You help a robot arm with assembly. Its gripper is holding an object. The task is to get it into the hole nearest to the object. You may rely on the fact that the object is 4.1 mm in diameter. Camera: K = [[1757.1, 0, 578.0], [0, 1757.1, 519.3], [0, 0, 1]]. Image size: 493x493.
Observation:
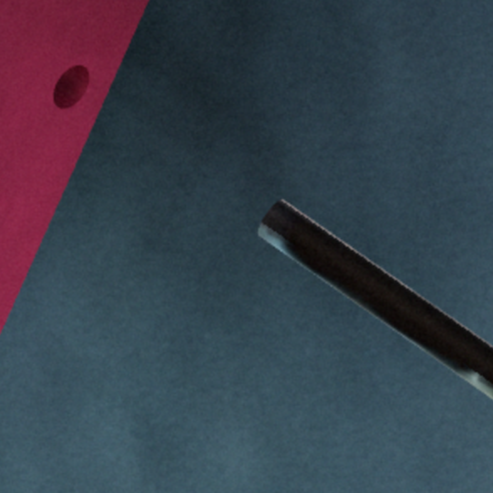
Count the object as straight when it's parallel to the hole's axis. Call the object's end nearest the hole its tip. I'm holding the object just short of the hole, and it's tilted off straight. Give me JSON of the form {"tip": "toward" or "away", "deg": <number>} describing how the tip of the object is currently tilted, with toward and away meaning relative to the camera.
{"tip": "toward", "deg": 11.2}
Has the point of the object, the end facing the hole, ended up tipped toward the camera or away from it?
Toward the camera
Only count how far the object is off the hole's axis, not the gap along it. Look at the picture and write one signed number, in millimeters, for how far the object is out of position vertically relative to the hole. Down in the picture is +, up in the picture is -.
-1 mm
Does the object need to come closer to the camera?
No.
